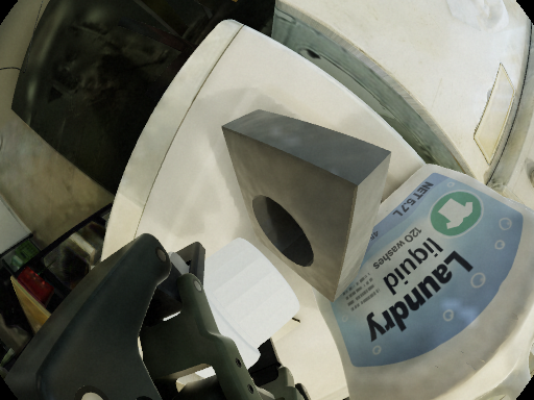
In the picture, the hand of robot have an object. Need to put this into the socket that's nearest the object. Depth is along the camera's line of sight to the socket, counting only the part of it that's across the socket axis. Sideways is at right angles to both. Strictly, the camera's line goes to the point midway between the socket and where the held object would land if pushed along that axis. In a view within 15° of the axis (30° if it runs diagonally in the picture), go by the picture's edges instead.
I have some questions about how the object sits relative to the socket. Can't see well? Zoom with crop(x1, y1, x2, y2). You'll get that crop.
crop(150, 120, 360, 330)
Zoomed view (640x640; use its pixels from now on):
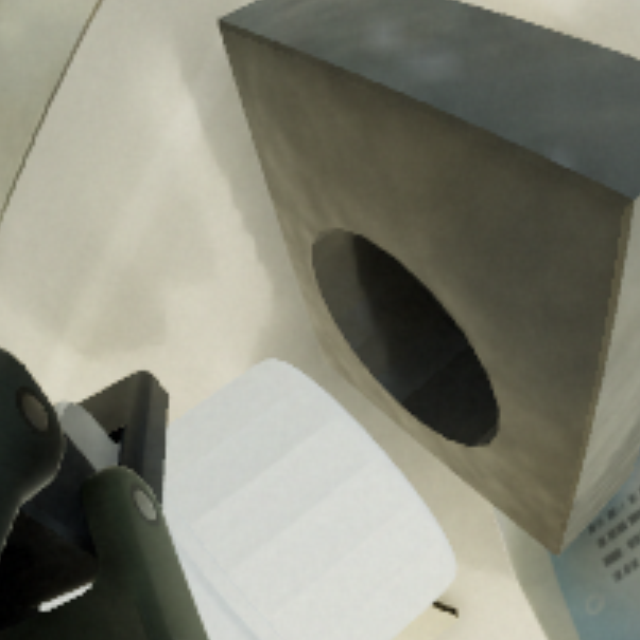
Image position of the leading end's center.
(359, 470)
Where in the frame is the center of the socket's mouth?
(397, 343)
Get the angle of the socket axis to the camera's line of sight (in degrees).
69°
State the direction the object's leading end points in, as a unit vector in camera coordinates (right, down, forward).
[0.75, -0.53, 0.38]
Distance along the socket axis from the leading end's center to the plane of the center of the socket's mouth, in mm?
26 mm
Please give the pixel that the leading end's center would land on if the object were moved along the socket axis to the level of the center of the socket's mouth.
(453, 390)
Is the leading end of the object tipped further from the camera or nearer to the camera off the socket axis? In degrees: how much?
Nearer, 1°
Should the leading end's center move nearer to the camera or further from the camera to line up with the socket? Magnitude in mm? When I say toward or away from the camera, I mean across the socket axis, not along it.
Further, 7 mm
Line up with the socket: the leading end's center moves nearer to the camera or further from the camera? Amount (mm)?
Further, 7 mm
